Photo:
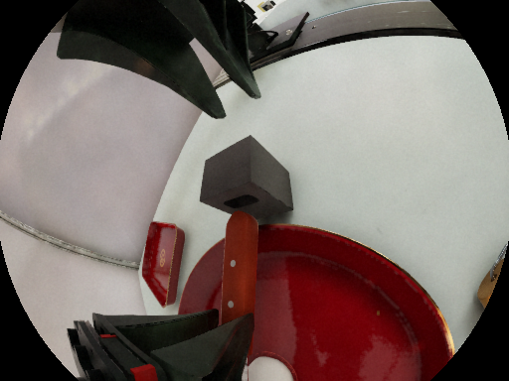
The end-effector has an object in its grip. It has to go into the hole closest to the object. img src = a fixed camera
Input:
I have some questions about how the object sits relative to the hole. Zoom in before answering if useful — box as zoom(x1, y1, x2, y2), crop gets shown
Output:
zoom(150, 180, 310, 340)
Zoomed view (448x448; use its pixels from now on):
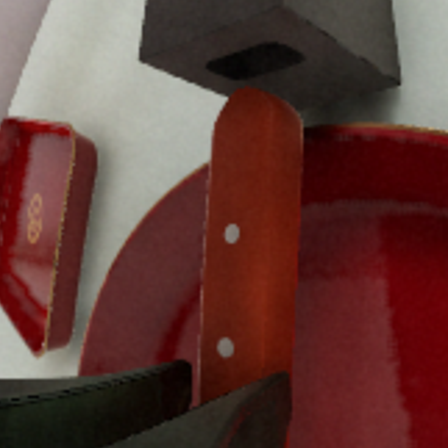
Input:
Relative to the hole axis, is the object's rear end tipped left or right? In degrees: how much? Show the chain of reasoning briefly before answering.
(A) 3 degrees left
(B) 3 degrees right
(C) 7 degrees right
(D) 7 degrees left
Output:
Leading end at (258, 96)
50 mm back along its center line: (249, 263)
If it were straight, that would be at (258, 264)
The difference has a component of 9.6 px left
At about 3.71 px/mm, that's 9.6 / 3.71 = 2.6 mm
Its rear end leans asin(2.6 / 50) = 3° that way, so its leading end points right
So: A
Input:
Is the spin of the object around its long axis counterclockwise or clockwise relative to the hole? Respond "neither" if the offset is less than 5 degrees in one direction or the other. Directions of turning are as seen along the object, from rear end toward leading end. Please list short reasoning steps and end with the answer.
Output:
Across its leading end, its midline runs from (243, 100) to (274, 91)
Matched to the hole, that would run from (243, 100) to (274, 91)
So it's rolled about 0°
So: neither
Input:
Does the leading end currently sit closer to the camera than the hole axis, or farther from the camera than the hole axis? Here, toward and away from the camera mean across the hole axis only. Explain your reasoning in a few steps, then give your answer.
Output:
Leading end at (258, 96), hole at (253, 62)
Gap along the axis ≈ 7.5 mm
Pushed straight in, it lands at (259, 73)
Its miss has a component of 10.5 px farther from the camera
Scale that way ≈ 1.31 px/mm
Offset = 10.5 / 1.31 = 8.0 mm
So: Farther
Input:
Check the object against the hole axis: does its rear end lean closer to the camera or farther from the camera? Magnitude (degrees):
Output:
Closer, 4 degrees
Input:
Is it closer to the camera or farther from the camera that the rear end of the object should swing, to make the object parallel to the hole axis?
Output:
Farther
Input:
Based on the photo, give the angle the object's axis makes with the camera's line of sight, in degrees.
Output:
66 degrees
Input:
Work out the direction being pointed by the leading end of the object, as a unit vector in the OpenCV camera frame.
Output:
[0.03, -0.85, 0.53]
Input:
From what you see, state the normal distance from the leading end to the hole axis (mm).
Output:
8.2 mm
